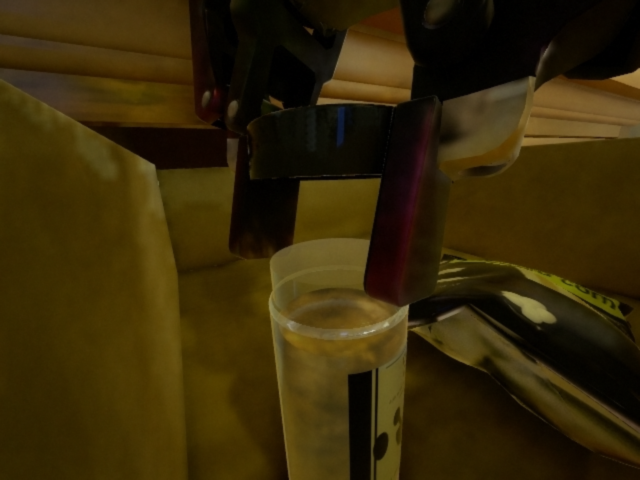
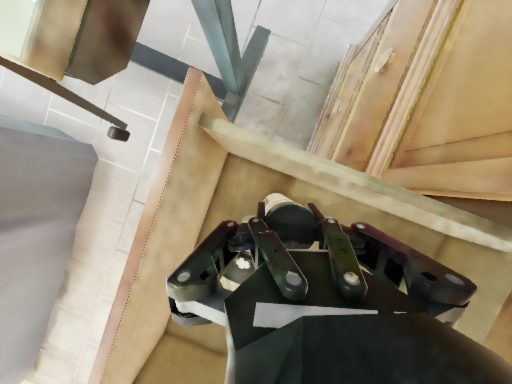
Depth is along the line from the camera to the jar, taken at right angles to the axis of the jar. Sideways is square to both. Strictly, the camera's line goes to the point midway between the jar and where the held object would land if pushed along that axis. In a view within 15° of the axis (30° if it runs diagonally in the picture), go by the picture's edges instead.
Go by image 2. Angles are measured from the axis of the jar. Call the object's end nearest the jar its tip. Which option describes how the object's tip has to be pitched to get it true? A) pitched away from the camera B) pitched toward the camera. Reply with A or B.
A
